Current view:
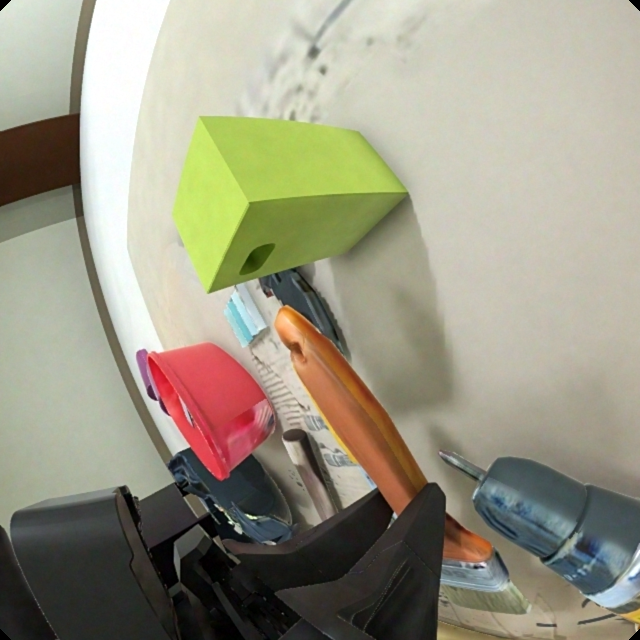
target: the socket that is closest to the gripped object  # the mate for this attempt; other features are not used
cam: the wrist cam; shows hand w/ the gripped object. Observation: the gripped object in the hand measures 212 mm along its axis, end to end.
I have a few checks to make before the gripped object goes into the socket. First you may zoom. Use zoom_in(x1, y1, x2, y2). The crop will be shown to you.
zoom_in(130, 160, 470, 500)
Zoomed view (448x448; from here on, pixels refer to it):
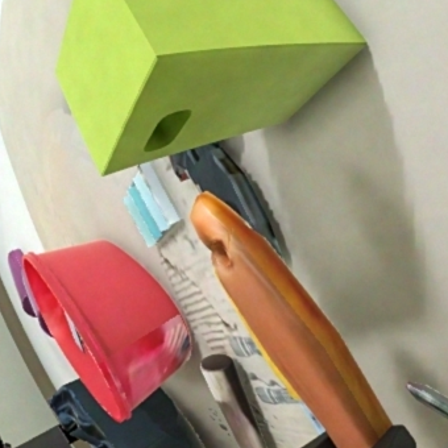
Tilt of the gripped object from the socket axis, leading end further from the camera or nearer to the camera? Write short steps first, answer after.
Leading end at (199, 195)
50 mm back along its center line: (293, 336)
If it were straight, that would be at (285, 343)
The difference has a component of 1.7 px further from the camera
At about 0.69 px/mm, that's 1.7 / 0.69 = 2.5 mm
Its tail end leans asin(2.5 / 50) = 3° that way, so its leading end points nearer to the camera
Final answer: Nearer
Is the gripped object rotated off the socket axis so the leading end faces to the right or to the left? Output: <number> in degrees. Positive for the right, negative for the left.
-4
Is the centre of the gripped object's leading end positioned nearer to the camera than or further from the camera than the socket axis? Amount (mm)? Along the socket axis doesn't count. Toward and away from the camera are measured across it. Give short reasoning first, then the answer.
Leading end at (199, 195), socket at (166, 131)
Gap along the axis ≈ 25.2 mm
Pushed straight in, it lands at (161, 126)
Its miss has a component of 7.4 px nearer to the camera
Scale that way ≈ 1.21 px/mm
Offset = 7.4 / 1.21 = 6.1 mm
Final answer: Nearer, 6.1 mm
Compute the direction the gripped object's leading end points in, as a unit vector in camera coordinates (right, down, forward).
[-0.55, -0.83, 0.06]
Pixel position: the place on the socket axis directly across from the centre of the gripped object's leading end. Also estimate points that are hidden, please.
(203, 198)
